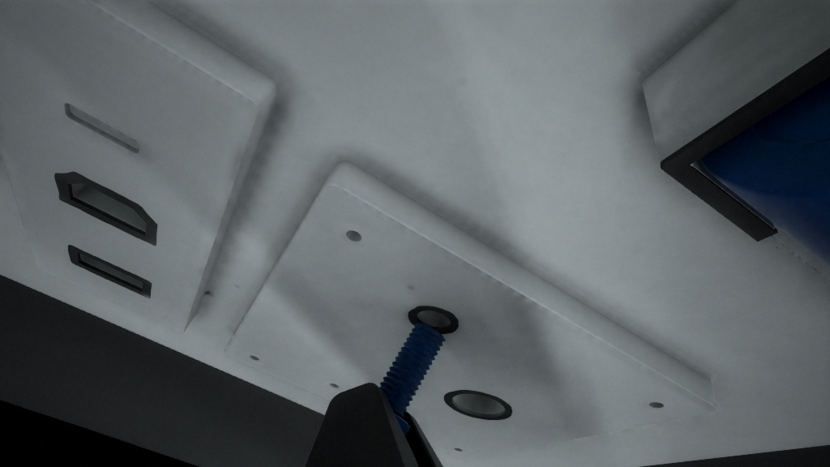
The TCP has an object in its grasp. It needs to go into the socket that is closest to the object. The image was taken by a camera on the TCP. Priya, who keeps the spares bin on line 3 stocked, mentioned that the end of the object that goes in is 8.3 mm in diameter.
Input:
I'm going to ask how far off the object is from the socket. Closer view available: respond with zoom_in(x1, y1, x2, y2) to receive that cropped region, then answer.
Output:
zoom_in(340, 260, 500, 420)
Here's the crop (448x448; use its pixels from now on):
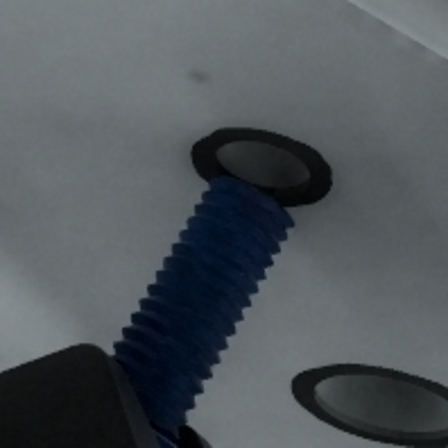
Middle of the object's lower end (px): [253, 200]
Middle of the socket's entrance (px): [261, 169]
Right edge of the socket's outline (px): [310, 182]
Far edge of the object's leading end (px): [253, 214]
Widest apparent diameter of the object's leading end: 97 px
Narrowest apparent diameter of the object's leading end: 25 px
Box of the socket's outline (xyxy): [213, 141, 310, 196]
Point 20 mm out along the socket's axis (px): [209, 390]
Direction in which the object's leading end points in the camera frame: [0.51, -0.75, 0.42]
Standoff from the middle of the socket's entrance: 3.4 mm
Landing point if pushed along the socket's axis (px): [261, 166]
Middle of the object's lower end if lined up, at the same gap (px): [253, 203]

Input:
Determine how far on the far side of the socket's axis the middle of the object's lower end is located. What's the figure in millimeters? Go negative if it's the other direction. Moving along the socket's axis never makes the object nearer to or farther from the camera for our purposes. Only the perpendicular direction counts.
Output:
-0.5

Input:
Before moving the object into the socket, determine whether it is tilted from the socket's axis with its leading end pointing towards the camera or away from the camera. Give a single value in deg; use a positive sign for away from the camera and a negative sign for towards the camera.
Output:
-13

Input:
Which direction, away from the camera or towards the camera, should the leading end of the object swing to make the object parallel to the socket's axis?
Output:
Away

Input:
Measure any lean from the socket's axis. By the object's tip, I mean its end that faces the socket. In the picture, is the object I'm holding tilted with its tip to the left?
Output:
No

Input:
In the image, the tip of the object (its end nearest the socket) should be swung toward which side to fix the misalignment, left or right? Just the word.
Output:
left
